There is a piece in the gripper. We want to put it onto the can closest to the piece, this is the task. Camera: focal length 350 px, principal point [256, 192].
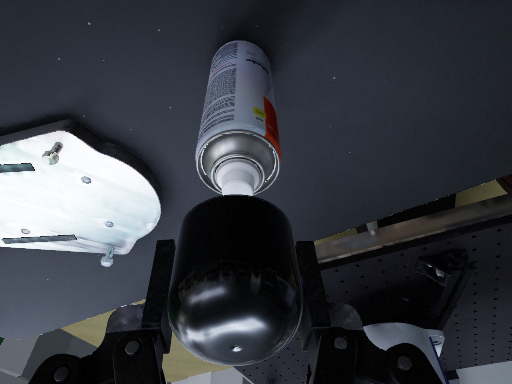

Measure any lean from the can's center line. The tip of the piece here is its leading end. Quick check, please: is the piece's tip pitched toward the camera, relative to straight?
No
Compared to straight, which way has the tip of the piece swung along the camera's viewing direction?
Away from the camera
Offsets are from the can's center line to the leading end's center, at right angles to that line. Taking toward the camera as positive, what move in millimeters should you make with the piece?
-5.6 mm
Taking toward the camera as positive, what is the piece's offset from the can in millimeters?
5.6 mm
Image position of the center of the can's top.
[237, 193]
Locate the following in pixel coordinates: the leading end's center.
[235, 240]
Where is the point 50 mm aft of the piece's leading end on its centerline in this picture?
[235, 341]
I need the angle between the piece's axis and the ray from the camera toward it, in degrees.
44°
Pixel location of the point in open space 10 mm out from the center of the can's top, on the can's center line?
[237, 206]
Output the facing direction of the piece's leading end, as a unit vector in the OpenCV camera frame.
[-0.05, -0.59, 0.81]
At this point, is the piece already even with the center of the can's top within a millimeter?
No
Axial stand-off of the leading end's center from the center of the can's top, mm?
37.8 mm
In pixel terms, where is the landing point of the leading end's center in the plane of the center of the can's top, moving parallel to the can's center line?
[237, 185]
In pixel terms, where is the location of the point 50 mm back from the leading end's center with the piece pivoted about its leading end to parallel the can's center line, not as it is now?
[233, 349]
